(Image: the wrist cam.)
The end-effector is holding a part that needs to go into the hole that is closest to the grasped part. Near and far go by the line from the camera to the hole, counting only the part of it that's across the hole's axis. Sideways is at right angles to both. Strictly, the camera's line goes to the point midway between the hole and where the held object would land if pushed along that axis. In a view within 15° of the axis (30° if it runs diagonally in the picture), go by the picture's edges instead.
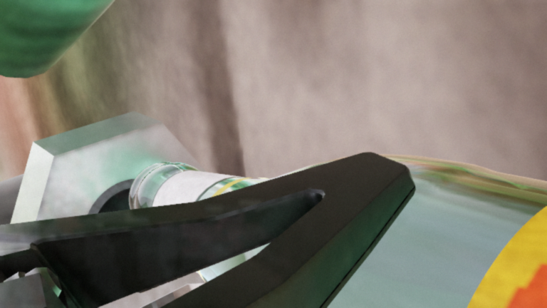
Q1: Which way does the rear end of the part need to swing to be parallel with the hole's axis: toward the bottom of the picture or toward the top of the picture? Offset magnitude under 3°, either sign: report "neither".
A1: neither

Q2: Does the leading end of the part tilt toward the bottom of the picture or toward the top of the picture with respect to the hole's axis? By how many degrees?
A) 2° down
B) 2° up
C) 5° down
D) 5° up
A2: A

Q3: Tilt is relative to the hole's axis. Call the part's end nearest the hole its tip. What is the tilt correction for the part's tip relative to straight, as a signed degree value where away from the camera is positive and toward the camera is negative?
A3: -5°

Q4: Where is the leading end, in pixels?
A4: (160, 195)

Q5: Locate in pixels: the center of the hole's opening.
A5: (131, 225)

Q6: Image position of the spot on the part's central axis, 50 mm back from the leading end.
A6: (225, 226)

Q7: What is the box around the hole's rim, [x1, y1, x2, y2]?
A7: [93, 187, 167, 263]

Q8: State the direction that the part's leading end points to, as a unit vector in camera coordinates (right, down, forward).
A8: [-0.57, -0.14, 0.81]

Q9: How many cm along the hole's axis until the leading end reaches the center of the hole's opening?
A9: 0.65 cm

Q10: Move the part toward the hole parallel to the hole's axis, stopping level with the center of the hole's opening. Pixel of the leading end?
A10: (152, 190)
